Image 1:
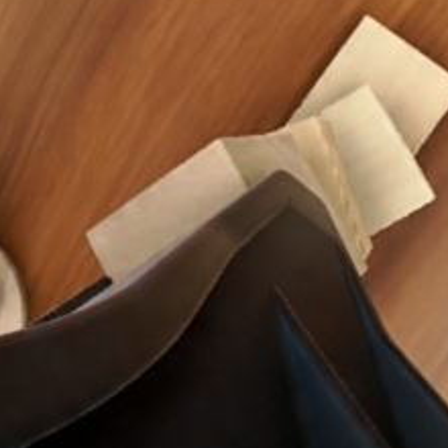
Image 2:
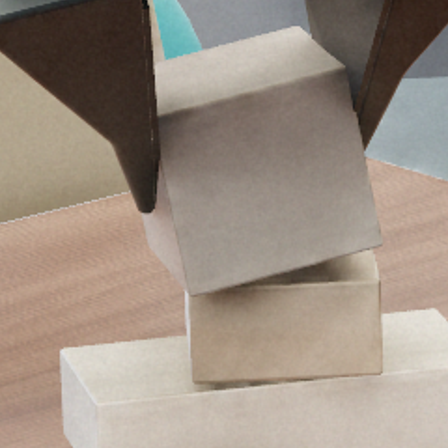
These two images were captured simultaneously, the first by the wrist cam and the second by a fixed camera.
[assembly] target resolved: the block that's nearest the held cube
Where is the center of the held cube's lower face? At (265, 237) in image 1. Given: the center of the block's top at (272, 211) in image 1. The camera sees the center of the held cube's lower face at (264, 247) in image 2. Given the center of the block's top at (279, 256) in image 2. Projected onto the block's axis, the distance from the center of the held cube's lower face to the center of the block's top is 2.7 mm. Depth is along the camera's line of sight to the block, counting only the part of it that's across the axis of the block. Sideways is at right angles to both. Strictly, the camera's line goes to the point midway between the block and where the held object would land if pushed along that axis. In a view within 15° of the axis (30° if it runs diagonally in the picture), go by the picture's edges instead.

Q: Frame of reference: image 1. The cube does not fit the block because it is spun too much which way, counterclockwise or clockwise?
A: counterclockwise
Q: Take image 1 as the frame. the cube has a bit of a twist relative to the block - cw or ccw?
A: ccw
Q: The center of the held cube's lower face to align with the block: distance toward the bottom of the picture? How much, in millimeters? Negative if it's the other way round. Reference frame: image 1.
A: -4.1
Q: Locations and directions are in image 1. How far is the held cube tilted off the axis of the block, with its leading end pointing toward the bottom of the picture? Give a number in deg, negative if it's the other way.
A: -0.4
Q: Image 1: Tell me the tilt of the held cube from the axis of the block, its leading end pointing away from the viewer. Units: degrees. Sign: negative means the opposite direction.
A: -9.3
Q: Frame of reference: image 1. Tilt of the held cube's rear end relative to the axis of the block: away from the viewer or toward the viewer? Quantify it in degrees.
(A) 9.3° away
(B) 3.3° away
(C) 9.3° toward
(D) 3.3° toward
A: A
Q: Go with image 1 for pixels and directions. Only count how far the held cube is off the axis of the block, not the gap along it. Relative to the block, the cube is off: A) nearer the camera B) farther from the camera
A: B
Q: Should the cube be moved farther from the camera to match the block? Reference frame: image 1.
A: No
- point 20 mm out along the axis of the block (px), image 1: (242, 222)
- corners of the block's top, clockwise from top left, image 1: (183, 164), (317, 113), (368, 260), (231, 303)
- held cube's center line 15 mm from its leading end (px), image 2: (245, 153)
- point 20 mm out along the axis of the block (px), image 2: (274, 128)
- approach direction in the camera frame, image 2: [0.05, 0.96, 0.28]
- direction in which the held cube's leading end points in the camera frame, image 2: [0.20, 0.93, 0.30]
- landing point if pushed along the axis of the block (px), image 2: (265, 264)
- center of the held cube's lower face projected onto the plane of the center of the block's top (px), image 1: (268, 236)
